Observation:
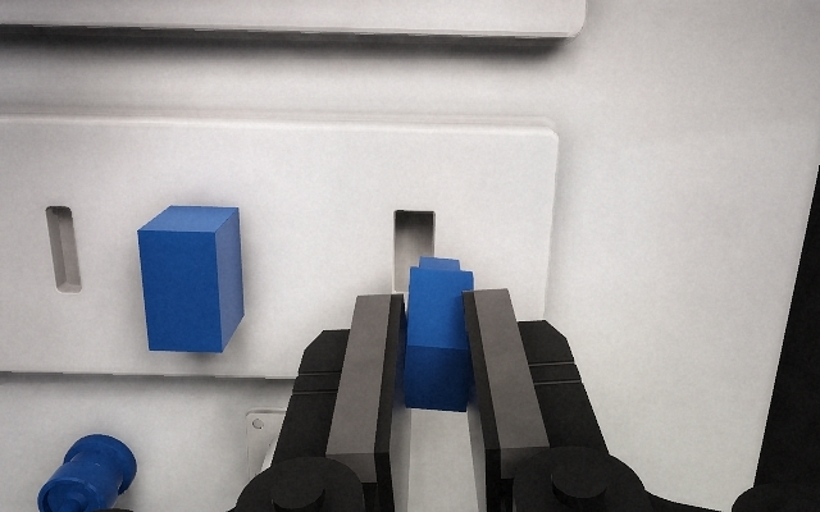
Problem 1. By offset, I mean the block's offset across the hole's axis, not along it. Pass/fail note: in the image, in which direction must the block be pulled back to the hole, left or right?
Left
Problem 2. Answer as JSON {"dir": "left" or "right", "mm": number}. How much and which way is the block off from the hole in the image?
{"dir": "right", "mm": 3.6}
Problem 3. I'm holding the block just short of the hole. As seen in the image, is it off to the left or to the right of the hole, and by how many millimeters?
To the right, 3.6 mm
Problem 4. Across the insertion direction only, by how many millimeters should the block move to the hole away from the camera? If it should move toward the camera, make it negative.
-5.2 mm
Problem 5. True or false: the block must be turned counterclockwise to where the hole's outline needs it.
True
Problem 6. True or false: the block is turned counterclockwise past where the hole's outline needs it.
False
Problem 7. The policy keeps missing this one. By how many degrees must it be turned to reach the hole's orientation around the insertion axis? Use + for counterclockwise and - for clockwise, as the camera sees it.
4.5°
